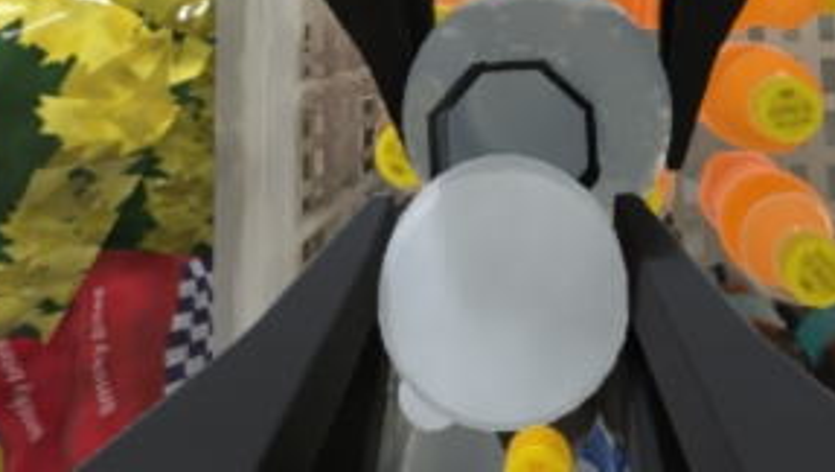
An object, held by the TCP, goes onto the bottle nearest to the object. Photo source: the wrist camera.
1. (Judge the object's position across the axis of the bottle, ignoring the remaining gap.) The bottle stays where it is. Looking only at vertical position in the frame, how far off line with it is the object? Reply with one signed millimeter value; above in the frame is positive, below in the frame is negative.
-15 mm
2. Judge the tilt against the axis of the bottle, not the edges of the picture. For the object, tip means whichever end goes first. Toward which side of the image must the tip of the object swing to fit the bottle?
Right
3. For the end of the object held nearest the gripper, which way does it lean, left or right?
right
